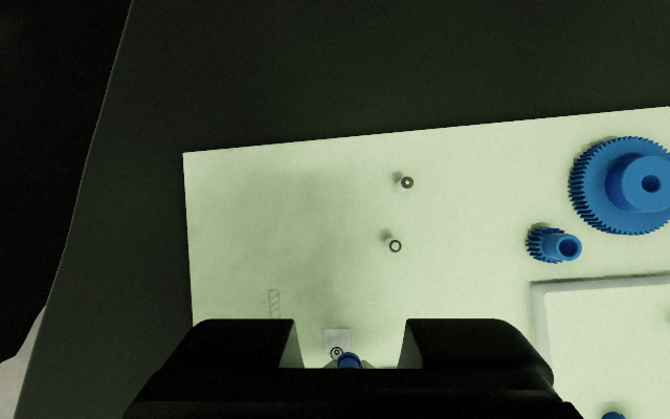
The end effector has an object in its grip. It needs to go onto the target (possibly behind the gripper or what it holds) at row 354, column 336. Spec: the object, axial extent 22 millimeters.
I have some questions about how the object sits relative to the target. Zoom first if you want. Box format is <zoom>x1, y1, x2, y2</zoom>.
<zoom>300, 309, 410, 419</zoom>
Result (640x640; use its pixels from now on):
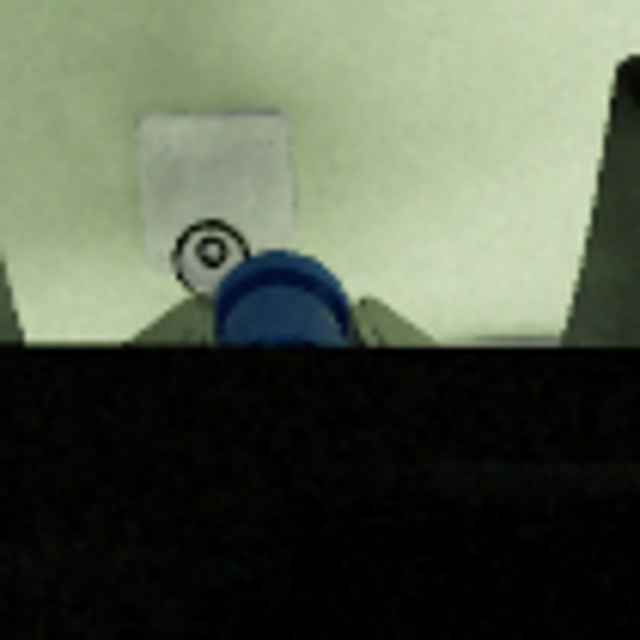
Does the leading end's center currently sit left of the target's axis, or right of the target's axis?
right
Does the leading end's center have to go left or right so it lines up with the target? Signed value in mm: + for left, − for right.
7
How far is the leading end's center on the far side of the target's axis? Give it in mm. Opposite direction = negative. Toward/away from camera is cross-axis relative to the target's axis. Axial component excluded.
-1
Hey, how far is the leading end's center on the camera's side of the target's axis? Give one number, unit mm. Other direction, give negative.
1
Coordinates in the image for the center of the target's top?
(211, 262)
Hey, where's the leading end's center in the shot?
(280, 325)
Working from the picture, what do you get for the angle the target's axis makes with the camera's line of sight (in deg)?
27.4°
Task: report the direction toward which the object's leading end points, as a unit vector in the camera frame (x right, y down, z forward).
[0.04, 0.06, 1.00]
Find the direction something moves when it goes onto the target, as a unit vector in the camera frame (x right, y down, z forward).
[0.05, 0.03, 1.00]
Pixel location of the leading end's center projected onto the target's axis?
(206, 328)
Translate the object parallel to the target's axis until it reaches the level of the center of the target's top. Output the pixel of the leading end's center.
(279, 258)
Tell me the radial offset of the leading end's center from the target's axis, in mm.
7 mm
